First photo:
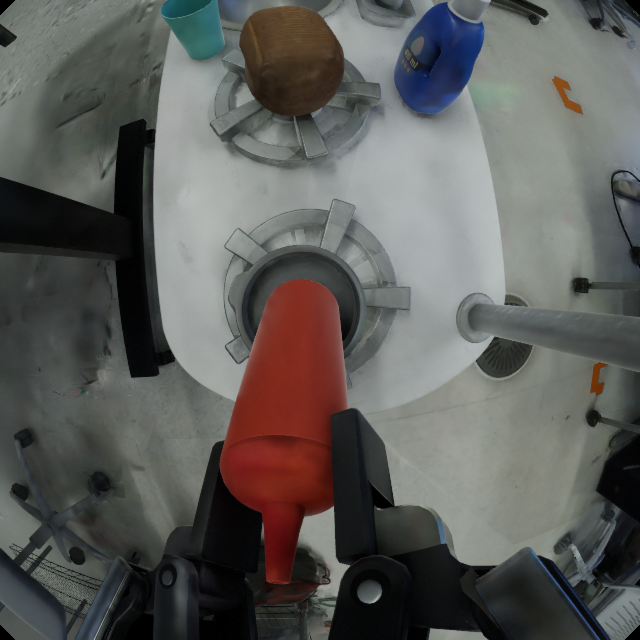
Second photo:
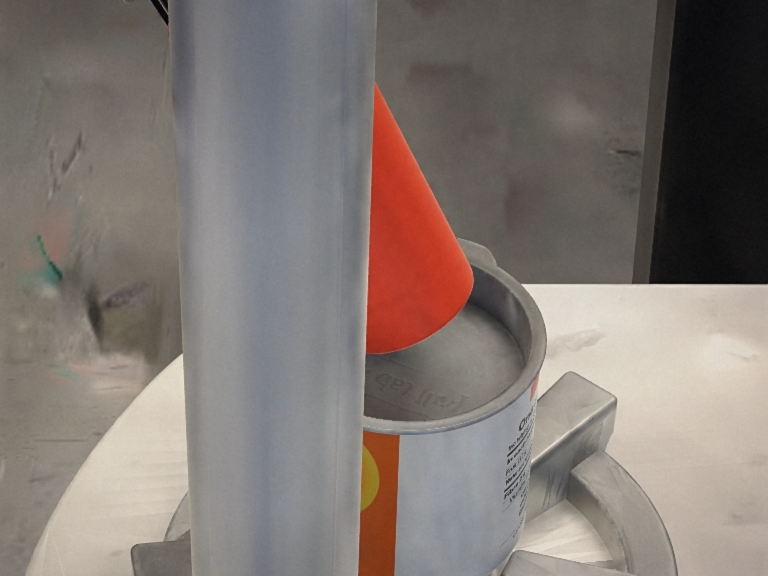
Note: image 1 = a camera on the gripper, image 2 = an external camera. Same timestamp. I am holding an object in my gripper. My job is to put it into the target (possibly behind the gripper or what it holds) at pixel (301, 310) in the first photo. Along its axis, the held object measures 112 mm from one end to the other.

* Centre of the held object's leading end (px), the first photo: (302, 311)
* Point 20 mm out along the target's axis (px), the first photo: (301, 314)
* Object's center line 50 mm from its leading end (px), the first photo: (294, 387)
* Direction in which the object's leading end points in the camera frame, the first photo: [0.00, -0.53, 0.85]
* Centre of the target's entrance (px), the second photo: (405, 333)
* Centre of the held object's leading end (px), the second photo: (407, 307)
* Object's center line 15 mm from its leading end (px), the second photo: (380, 257)
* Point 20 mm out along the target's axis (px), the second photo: (406, 266)
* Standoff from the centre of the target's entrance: 8.5 mm
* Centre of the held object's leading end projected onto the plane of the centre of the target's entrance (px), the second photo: (406, 334)
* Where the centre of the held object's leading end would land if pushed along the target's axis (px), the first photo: (302, 310)
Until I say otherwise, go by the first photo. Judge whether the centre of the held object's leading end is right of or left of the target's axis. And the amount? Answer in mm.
Right, 0.6 mm
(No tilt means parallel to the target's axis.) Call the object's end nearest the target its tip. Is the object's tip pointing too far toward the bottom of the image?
No
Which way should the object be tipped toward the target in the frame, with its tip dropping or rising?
dropping
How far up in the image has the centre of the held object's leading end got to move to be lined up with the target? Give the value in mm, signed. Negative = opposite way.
-0.4
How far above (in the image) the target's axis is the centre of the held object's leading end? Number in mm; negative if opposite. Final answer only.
+0.4
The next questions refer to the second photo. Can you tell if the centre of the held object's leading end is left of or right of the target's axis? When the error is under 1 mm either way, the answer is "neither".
neither
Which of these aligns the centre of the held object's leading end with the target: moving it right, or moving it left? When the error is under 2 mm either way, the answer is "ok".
ok
